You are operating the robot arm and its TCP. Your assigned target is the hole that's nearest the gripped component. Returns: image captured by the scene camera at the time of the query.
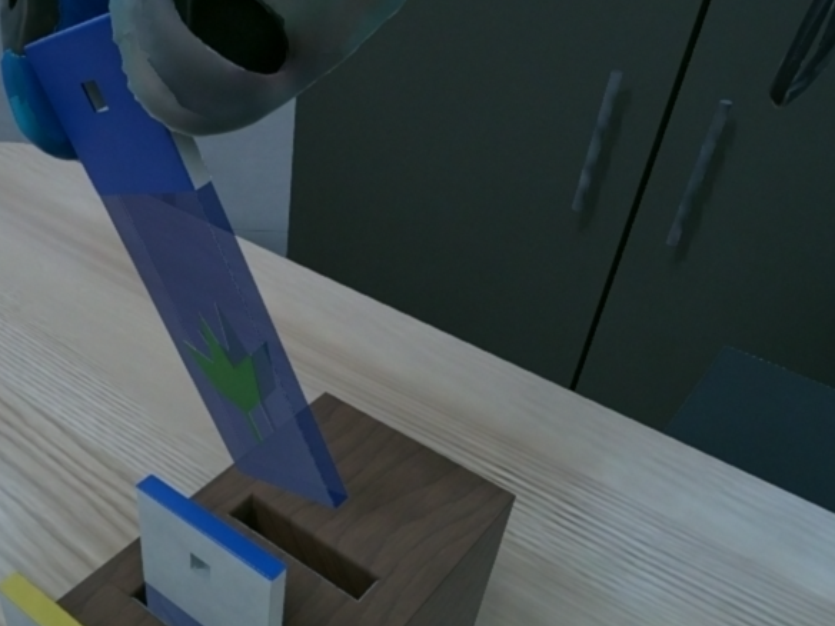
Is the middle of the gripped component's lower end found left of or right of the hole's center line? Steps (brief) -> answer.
Leading end at (290, 484), hole at (302, 544)
Gap along the axis ≈ 13.4 mm
Pushed straight in, it lands at (286, 536)
Its miss has a component of 17.2 px left
Scale that way ≈ 5.65 px/mm
Offset = 17.2 / 5.65 = 3.0 mm
Answer: left

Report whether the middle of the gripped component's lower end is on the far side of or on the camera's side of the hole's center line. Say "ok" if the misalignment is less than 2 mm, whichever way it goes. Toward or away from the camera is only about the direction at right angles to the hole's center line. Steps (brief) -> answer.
Leading end at (290, 484), hole at (302, 544)
Gap along the axis ≈ 13.4 mm
Pushed straight in, it lands at (286, 536)
Its miss has a component of 6.3 px away from the camera
Scale that way ≈ 4.35 px/mm
Offset = 6.3 / 4.35 = 1.4 mm
Answer: ok

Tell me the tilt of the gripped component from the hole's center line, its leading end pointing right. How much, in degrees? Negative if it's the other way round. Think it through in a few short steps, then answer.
Leading end at (290, 484)
50 mm back along its center line: (162, 213)
If it were straight, that would be at (311, 215)
The difference has a component of 154.1 px left
At about 7.4 px/mm, that's 154.1 / 7.4 = 20.8 mm
Its top leans asin(20.8 / 50) = 25° that way, so its leading end points right
Answer: 25

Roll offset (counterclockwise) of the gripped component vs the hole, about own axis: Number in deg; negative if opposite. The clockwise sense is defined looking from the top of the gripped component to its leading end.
-6

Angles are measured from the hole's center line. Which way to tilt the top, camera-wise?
Toward the camera.
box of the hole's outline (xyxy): [229, 494, 380, 600]
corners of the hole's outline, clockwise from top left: (229, 514), (253, 494), (380, 577), (358, 600)
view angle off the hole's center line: 40 degrees
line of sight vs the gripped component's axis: 56 degrees
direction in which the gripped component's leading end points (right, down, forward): [0.36, 0.81, 0.47]
